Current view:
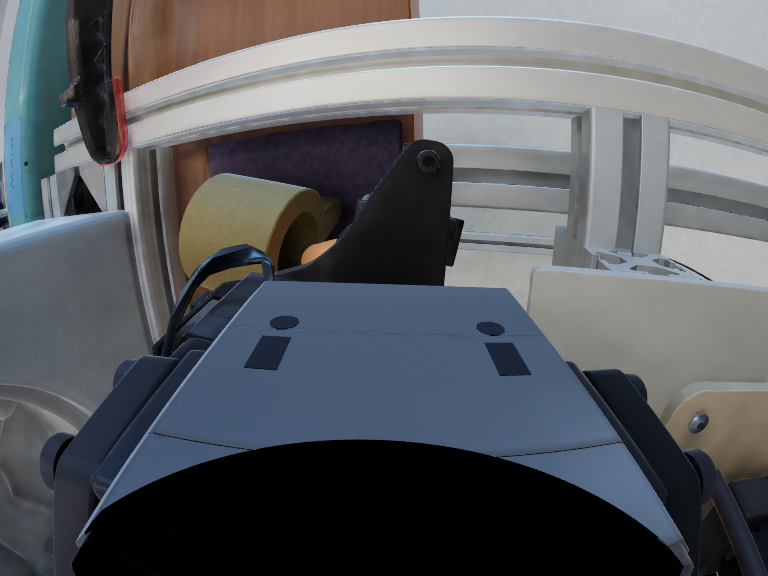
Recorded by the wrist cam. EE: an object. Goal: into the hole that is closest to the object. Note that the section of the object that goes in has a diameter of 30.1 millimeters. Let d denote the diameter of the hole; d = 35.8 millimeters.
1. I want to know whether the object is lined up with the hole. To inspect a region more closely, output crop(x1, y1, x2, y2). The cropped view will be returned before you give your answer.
crop(220, 190, 380, 350)
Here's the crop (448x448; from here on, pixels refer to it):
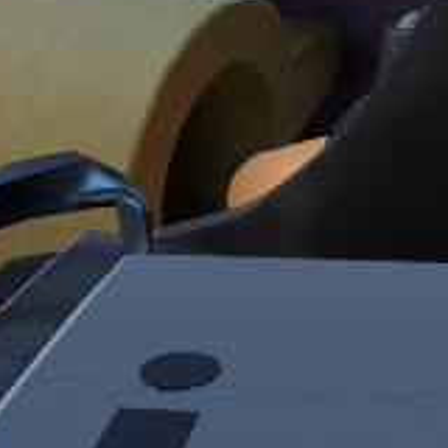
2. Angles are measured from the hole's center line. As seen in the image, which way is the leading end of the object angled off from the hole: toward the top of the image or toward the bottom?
bottom
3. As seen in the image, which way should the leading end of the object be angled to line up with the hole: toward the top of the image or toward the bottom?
top
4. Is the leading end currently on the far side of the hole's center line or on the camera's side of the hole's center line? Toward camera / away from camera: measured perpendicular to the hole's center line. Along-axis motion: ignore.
Camera's side
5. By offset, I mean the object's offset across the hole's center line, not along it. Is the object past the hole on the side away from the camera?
No
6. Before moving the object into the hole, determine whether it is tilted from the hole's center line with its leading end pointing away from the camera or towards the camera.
Away
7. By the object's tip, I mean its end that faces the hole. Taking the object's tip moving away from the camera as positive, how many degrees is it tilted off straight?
6°
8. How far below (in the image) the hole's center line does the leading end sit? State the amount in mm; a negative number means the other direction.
1.8
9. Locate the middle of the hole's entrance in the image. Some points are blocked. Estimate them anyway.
(221, 174)
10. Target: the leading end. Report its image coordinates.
(235, 190)
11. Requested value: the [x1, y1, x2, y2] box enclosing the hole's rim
[161, 61, 272, 285]
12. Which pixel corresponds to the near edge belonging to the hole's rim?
(170, 159)
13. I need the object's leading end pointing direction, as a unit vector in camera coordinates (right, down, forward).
[-0.93, -0.24, 0.29]
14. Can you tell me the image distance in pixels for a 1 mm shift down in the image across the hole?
6.5
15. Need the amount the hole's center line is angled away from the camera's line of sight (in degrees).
65
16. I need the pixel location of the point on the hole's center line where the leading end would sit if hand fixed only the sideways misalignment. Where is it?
(248, 182)
